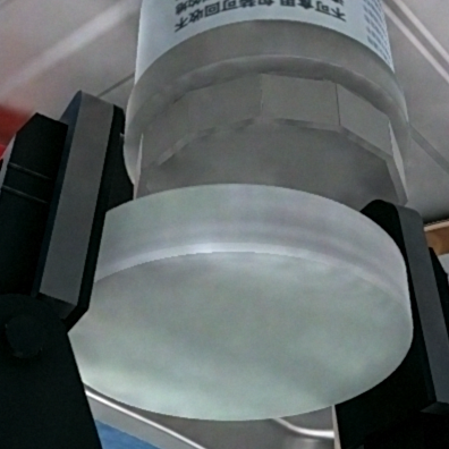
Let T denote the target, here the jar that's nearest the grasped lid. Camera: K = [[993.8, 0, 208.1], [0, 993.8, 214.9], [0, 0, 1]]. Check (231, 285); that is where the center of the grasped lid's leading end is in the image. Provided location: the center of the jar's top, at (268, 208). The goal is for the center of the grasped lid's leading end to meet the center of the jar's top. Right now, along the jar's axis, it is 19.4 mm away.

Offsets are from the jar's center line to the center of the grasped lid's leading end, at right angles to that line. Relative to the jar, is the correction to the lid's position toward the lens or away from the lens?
Away from the lens
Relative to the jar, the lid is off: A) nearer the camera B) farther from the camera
A
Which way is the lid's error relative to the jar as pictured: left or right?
Left
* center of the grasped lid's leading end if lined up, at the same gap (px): (272, 307)
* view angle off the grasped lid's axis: 59 deg
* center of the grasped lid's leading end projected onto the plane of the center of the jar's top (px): (229, 185)
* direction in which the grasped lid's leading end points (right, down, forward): [0.01, -0.82, 0.58]
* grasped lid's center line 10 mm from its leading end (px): (231, 344)
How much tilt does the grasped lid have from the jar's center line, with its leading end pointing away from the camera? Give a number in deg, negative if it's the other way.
-1
